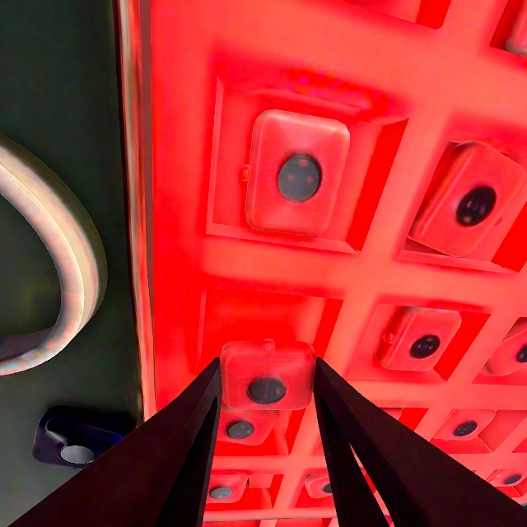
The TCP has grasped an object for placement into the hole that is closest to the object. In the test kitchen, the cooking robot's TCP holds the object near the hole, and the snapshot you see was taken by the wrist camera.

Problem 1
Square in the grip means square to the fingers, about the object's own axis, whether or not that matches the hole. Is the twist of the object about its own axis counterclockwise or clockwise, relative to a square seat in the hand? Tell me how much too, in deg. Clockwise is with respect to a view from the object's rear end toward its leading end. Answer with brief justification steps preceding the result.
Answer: Across its leading end, its midline runs from (223,368) to (311,369)
Square in the fingers, that would run from (223,369) to (312,368)
So it's rolled about 1° clockwise
Answer: Clockwise, 1°

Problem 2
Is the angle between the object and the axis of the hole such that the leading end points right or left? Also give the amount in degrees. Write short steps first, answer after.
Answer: Leading end at (267,368)
10 mm back along its center line: (267,387)
If it were straight, that would be at (270,388)
The difference has a component of 2.1 px left
At about 2.36 px/mm, that's 2.1 / 2.36 = 0.9 mm
Its rear end leans asin(0.9 / 10) = 5° that way, so its leading end points right
Answer: Right, 5°

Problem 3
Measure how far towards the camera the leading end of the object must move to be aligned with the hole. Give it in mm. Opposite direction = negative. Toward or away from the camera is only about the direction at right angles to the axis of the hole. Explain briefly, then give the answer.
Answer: Leading end at (267,368), hole at (266,337)
Gap along the axis ≈ 5.0 mm
Pushed straight in, it lands at (266,360)
Its miss has a component of 22.6 px farther from the camera
Scale that way ≈ 1.61 px/mm
Offset = 22.6 / 1.61 = 14.0 mm
Answer: +14.0

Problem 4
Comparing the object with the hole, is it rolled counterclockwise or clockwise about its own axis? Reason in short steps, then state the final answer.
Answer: Across its leading end, its midline runs from (223,368) to (311,369)
Matched to the hole, that would run from (223,363) to (310,374)
So it's rolled about 9° counterclockwise
Answer: Counterclockwise

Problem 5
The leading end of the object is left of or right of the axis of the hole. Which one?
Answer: Left

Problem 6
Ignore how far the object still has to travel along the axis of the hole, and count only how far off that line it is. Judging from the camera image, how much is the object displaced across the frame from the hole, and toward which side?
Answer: 1.6 mm toward the left
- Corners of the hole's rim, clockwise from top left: (201,285), (344,299), (316,377), (195,372)
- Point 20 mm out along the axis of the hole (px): (272,374)
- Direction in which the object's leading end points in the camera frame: [0.00, -0.37, 0.93]
